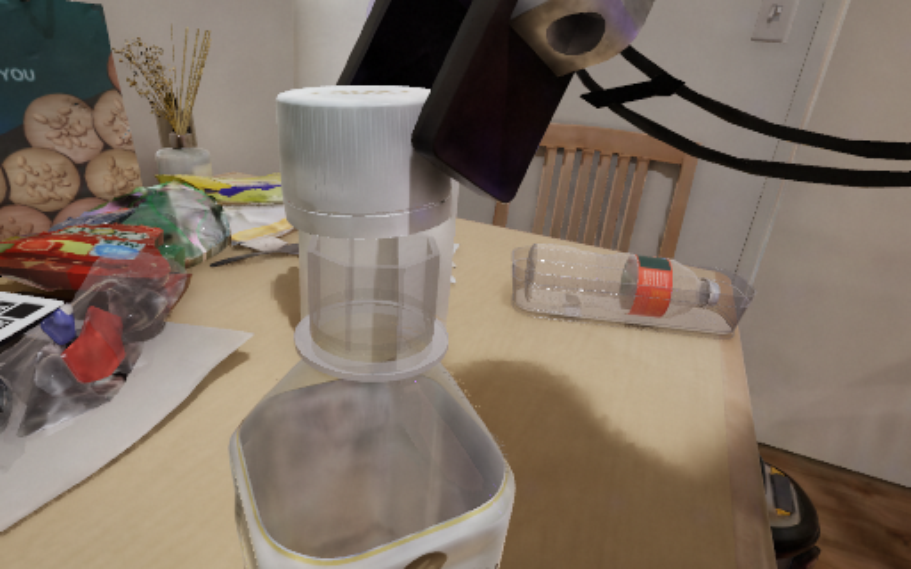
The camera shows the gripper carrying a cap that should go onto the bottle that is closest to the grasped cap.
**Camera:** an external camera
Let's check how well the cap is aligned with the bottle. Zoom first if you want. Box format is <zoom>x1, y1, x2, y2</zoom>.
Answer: <zoom>230, 20, 550, 340</zoom>
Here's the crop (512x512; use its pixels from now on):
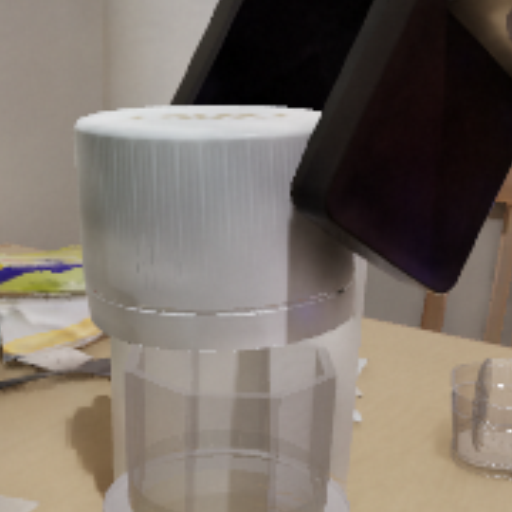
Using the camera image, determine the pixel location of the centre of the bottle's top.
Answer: (232, 358)
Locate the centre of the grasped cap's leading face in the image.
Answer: (225, 305)
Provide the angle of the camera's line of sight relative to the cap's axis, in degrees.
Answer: 72
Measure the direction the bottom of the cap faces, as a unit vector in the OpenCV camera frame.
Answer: [-0.01, 0.90, 0.43]
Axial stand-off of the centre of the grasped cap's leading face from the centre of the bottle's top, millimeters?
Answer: 6.4 mm
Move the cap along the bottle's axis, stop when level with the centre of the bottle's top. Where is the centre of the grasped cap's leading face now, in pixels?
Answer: (224, 354)
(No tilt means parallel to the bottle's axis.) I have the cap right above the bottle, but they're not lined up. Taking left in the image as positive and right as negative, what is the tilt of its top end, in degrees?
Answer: 5°
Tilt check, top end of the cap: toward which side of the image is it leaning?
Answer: Left
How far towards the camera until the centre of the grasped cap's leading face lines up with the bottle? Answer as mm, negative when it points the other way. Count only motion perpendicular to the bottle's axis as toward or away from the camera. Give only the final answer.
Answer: 1.4
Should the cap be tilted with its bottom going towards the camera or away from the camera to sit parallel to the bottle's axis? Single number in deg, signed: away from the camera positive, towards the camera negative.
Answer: -1
